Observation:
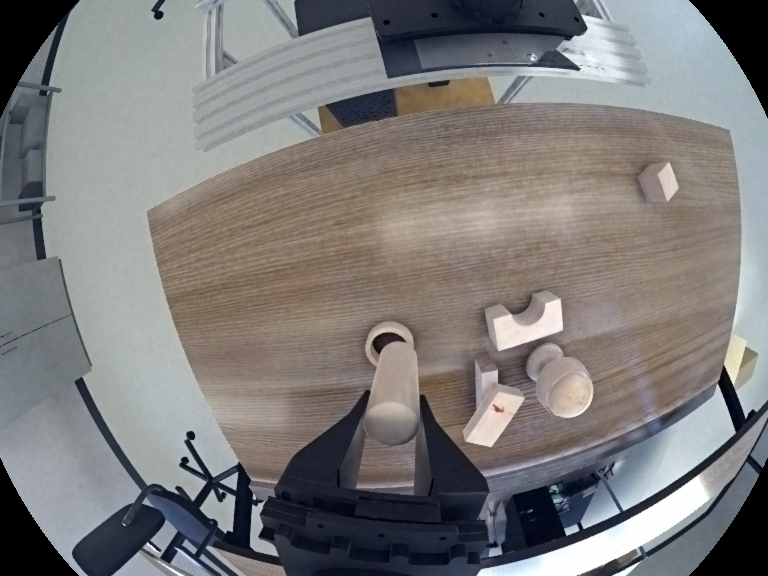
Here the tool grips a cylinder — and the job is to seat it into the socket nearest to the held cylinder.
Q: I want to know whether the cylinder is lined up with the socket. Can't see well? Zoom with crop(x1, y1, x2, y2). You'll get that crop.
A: crop(320, 310, 480, 470)
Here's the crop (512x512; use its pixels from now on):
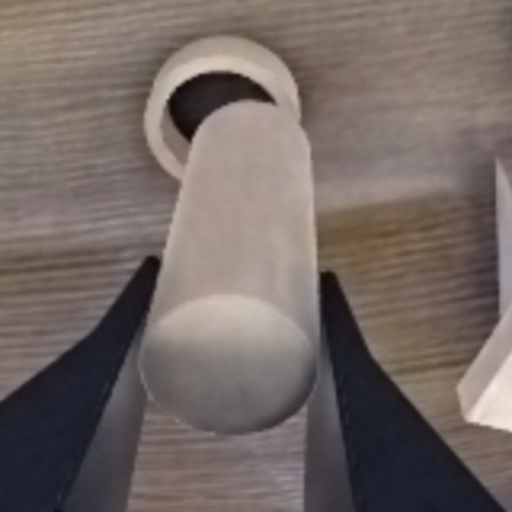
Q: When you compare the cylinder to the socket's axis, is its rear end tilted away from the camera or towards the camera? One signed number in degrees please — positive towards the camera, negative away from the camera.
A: 5
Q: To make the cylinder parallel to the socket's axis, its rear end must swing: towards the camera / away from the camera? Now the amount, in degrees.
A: away, 5 deg
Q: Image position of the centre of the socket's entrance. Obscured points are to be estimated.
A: (221, 126)
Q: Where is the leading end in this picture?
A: (250, 156)
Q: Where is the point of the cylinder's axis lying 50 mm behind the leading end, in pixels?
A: (241, 252)
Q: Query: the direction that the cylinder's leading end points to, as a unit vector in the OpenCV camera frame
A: [0.08, -0.16, 0.98]
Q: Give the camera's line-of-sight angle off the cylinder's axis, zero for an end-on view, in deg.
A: 23 deg
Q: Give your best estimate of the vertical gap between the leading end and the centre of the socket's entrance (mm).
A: 15 mm
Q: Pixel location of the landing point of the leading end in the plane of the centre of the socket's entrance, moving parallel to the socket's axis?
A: (253, 129)
